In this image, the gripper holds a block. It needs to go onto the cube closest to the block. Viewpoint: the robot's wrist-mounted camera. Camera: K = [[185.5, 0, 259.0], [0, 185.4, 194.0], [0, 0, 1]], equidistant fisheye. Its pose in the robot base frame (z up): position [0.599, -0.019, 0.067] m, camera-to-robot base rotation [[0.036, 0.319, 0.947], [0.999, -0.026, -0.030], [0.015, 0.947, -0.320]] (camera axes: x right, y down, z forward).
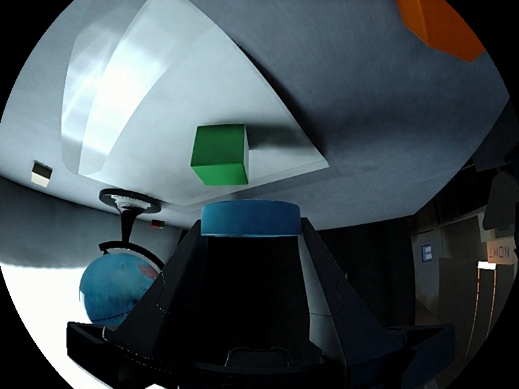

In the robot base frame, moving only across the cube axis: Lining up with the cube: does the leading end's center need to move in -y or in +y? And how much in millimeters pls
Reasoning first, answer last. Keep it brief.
Move right ≈ -16.1 mm, along [0.16, 0.99, 0.00]
Move away from the camera ≈ -3.8 mm, along [0.99, -0.16, 0.00]
y: -16.1 × 0.99 + -3.8 × -0.16 = -15.3 mm
So: -y, 15.3 mm

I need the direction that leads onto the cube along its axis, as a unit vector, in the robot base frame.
[0.00, 0.00, -1.00]

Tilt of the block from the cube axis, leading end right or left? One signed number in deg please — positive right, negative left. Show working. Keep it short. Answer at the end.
Leading end at (250, 209)
10 mm back along its center line: (251, 228)
If it were straight, that would be at (251, 228)
The difference has a component of 0.2 px right
At about 1.92 px/mm, that's 0.2 / 1.92 = 0.1 mm
Its rear end leans asin(0.1 / 10) = 1° that way, so its leading end points left
So: -1

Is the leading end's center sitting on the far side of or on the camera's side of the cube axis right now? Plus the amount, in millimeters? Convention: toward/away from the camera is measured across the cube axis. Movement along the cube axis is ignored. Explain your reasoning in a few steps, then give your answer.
Leading end at (250, 209), cube at (221, 176)
Gap along the axis ≈ 16.6 mm
Pushed straight on, it lands at (250, 180)
Its miss has a component of 2.8 px away from the camera
Scale that way ≈ 0.73 px/mm
Offset = 2.8 / 0.73 = 3.8 mm
So: Far side, 3.8 mm

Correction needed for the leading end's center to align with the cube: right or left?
Left

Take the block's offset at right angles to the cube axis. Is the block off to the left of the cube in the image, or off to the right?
It's off to the right.

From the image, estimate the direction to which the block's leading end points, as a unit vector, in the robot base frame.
[-0.08, 0.00, -1.00]

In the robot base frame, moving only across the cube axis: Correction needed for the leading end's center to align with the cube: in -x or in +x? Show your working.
Move right ≈ -16.1 mm, along [0.16, 0.99, 0.00]
Move away from the camera ≈ -3.8 mm, along [0.99, -0.16, 0.00]
x: -16.1 × 0.16 + -3.8 × 0.99 = -6.3 mm
So: -x
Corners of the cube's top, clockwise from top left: (188, 166), (243, 163), (249, 185), (205, 186)
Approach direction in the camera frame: [-0.02, -0.95, 0.32]
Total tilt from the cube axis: 5°
